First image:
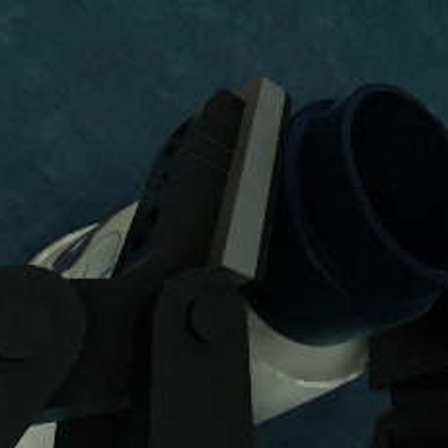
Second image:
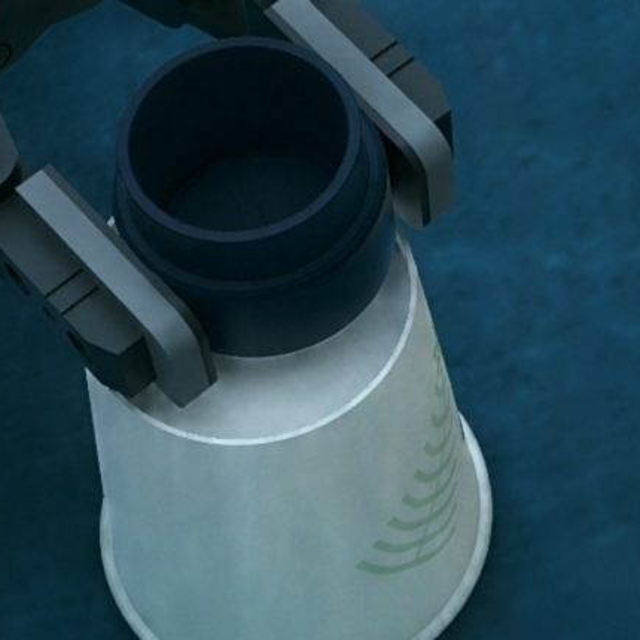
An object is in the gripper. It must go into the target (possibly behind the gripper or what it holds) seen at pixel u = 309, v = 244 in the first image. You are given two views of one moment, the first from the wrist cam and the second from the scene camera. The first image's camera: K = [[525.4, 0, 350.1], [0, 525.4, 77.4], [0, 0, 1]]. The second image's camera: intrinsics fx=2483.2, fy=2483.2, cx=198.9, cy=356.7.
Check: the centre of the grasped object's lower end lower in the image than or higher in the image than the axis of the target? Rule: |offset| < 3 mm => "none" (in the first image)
none

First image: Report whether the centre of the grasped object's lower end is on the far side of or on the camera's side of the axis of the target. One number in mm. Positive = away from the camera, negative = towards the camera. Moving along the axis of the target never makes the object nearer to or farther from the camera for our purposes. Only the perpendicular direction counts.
-5.4

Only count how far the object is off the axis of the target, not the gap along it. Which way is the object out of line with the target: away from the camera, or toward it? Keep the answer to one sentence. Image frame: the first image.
It is out of line toward the camera.

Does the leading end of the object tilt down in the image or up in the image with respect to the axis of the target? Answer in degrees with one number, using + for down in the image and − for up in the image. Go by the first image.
-1

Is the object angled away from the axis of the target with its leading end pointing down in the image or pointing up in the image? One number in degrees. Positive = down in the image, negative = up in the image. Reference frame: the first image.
-1
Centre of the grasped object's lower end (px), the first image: (303, 235)
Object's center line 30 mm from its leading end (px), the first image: (415, 176)
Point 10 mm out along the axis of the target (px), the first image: (340, 228)
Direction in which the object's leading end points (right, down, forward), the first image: [-0.68, 0.49, 0.54]
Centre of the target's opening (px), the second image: (246, 292)
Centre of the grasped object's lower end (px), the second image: (263, 247)
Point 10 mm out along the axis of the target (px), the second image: (239, 260)
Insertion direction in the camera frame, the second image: [0.12, 0.48, 0.87]
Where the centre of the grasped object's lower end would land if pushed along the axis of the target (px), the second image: (266, 264)
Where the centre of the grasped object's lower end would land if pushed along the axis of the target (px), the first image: (287, 243)

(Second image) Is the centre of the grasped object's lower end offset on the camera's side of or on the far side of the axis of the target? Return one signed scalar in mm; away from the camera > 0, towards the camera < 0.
4.3

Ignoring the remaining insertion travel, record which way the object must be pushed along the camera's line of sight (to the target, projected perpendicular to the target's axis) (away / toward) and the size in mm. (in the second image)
Toward, 4.3 mm

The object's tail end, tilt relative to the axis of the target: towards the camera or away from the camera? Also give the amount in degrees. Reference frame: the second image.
Away, 1°

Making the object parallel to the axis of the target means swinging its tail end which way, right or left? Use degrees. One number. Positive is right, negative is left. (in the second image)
1
